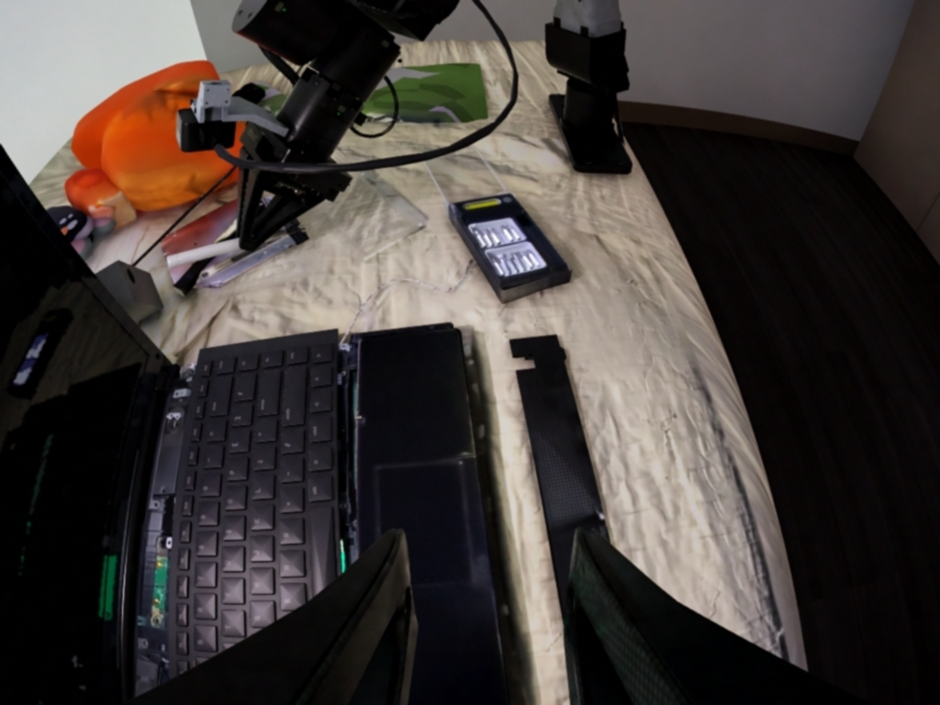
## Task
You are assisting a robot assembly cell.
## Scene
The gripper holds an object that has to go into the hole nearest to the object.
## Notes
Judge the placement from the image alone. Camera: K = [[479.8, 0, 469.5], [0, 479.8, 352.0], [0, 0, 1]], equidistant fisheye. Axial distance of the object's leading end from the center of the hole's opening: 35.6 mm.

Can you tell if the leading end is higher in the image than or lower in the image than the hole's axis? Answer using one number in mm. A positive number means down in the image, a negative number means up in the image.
5.2
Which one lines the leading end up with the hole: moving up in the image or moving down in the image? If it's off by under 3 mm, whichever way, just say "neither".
Up
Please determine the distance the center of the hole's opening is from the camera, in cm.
43.7 cm
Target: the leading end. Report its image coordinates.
[167, 262]
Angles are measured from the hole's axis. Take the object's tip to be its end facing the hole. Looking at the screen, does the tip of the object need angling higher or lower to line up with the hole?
Lower
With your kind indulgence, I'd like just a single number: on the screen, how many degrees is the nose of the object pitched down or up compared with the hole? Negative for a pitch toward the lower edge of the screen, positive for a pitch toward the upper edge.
+12°
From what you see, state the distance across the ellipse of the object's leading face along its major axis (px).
12 px
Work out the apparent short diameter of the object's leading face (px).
0 px
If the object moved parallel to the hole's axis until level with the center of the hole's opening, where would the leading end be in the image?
[132, 282]
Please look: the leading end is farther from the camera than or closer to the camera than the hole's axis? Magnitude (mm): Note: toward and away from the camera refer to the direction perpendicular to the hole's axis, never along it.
Hard to tell from this view: probably between 11.0 mm closer and 4.0 mm farther. I'd look again from closer, or from another side.
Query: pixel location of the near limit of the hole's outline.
[129, 277]
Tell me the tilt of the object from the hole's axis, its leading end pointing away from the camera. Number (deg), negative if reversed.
-11
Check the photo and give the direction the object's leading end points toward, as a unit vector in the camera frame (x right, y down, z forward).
[-0.79, 0.29, -0.54]
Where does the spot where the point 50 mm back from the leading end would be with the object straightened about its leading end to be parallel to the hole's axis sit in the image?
[219, 236]
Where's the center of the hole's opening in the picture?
[131, 276]
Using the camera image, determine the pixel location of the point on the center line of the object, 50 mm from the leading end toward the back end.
[222, 247]
